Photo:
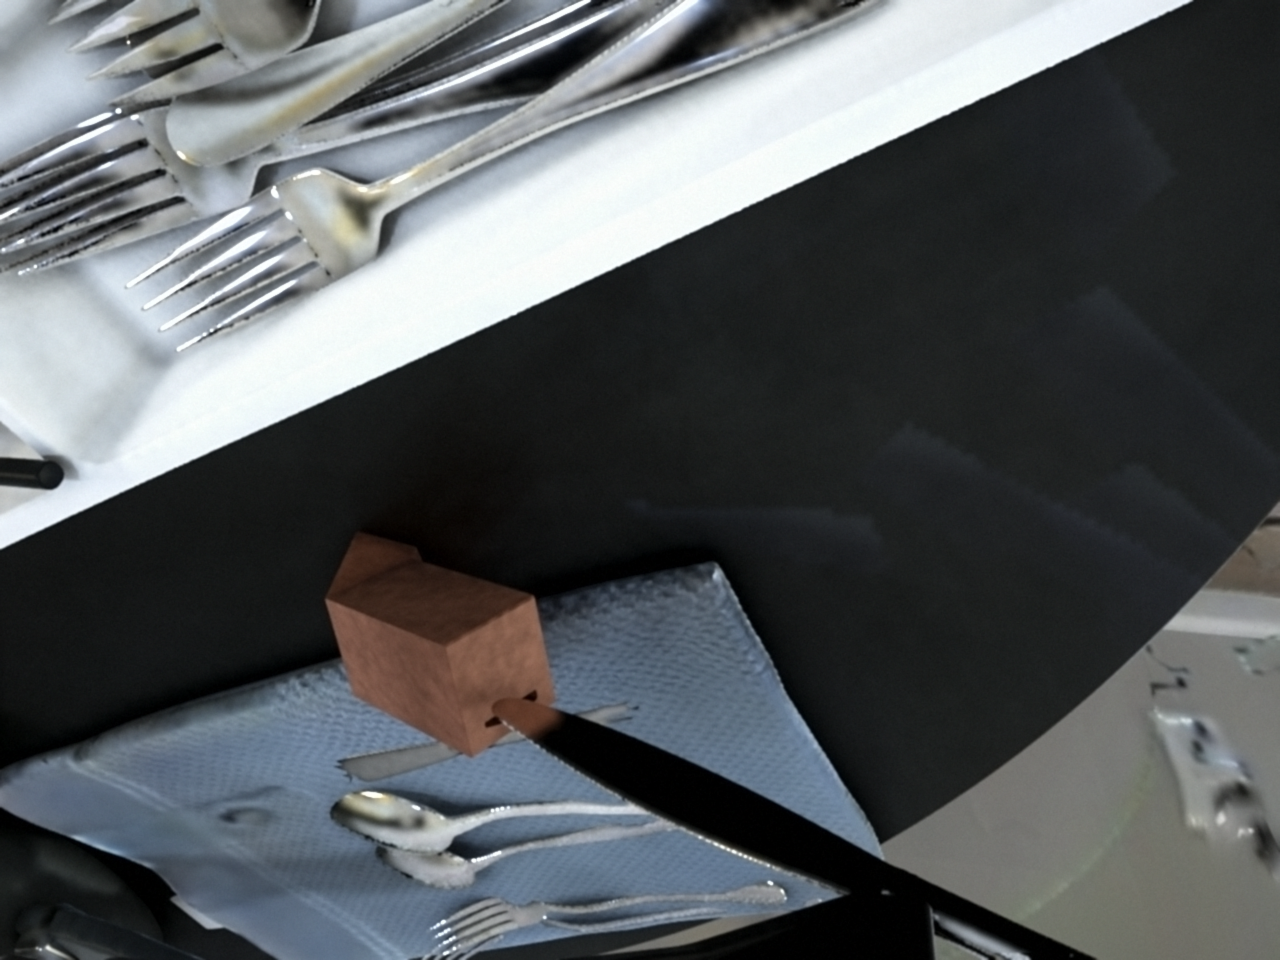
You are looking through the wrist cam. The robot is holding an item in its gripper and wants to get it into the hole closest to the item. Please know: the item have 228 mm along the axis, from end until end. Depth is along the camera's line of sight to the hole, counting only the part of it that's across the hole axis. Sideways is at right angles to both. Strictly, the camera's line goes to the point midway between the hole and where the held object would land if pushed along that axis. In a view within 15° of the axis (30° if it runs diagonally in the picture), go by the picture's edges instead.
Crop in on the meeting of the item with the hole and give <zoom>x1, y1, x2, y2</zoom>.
<zoom>400, 560, 700, 860</zoom>
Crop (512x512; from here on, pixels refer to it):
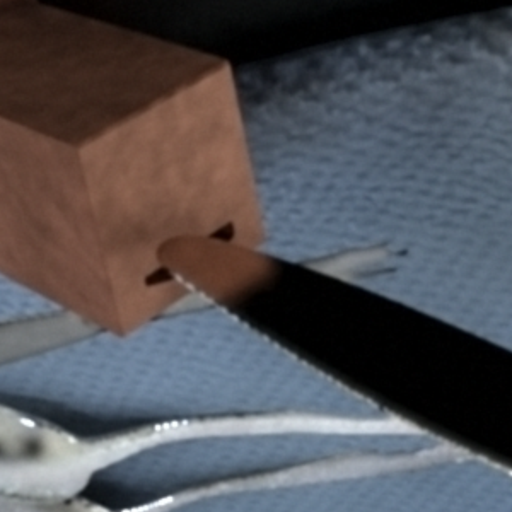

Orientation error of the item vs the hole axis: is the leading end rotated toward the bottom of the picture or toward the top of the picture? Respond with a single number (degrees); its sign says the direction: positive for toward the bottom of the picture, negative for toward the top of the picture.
-1

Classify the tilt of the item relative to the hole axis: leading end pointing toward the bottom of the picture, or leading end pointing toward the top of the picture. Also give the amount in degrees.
Up, 1°

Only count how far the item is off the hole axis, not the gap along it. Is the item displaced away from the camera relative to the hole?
No

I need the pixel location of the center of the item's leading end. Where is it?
[164, 242]

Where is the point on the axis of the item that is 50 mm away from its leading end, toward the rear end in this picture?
[397, 355]

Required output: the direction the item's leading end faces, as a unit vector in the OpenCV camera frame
[-0.72, -0.13, 0.68]

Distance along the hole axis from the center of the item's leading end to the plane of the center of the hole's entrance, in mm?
4 mm

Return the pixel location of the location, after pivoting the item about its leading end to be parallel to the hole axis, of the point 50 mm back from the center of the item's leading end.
[400, 347]

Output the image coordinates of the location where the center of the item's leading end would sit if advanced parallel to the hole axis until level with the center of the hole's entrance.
[149, 236]
